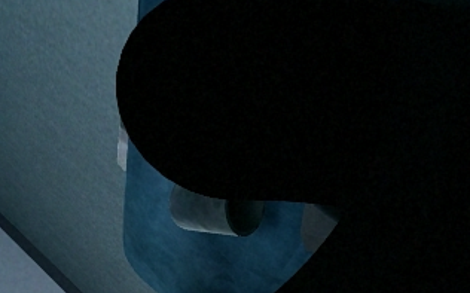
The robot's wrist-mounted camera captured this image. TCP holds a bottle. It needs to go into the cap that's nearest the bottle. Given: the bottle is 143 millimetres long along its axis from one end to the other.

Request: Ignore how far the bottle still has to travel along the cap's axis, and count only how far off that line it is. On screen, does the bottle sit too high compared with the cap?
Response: No

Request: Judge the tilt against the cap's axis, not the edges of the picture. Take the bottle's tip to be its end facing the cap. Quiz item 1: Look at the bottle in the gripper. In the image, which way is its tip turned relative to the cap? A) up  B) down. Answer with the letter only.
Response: A

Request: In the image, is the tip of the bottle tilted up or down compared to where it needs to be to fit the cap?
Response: up

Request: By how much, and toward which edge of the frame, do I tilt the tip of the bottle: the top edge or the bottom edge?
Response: 7° toward the bottom edge
